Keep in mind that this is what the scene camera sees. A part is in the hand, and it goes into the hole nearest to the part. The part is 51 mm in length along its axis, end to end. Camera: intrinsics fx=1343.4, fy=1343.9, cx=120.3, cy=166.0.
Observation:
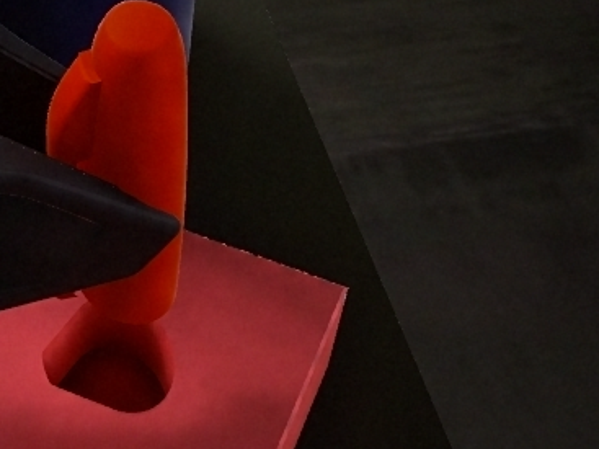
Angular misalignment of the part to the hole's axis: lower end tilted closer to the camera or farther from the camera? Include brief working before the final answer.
If it were straight, the part would be seen about 38° from end-on
It's seen about 43° from end-on
Its tail end leans 43 - 38 = 5° farther from the camera, so its lower end points closer to the camera
=> Closer
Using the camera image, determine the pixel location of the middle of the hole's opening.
(114, 353)
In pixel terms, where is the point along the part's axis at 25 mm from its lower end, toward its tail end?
(125, 160)
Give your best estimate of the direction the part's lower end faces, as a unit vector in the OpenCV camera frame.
[-0.05, 0.74, 0.68]
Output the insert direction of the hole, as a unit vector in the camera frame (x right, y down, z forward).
[-0.03, 0.68, 0.73]
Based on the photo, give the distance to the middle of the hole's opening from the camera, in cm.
23.8 cm
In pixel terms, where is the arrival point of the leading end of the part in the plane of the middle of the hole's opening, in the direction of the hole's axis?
(113, 353)
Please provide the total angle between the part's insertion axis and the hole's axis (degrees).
5
